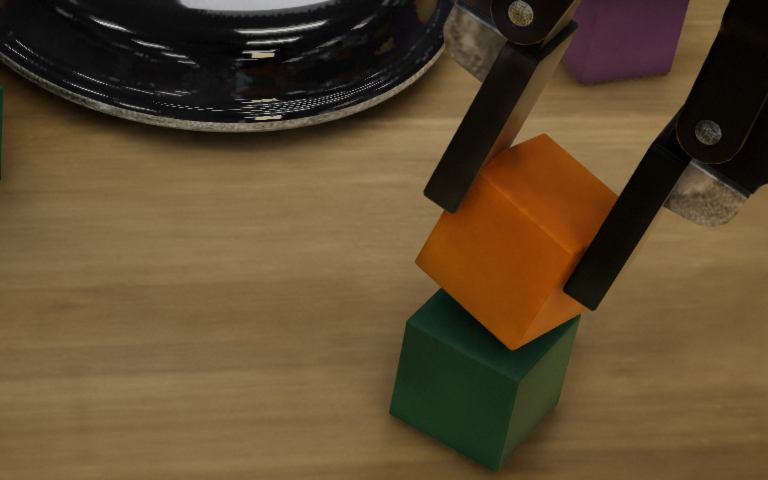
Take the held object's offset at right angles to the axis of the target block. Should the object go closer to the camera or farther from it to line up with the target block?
Closer
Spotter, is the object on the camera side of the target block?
No
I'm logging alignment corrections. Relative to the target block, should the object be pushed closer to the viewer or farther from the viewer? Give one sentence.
It should be pushed closer to the viewer.
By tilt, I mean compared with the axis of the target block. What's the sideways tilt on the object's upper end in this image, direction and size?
Right, 15°
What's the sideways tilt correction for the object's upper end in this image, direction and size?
Left, 15°
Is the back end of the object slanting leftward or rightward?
It slants rightward.
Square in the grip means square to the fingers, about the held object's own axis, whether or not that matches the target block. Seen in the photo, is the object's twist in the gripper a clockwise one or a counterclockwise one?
It's a clockwise twist.
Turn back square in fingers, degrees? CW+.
-13°
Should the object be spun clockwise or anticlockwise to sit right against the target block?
anticlockwise
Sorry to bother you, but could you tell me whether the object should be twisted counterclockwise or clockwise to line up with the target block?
Counterclockwise
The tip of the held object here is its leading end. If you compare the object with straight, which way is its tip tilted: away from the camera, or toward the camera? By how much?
Toward the camera, 6 degrees
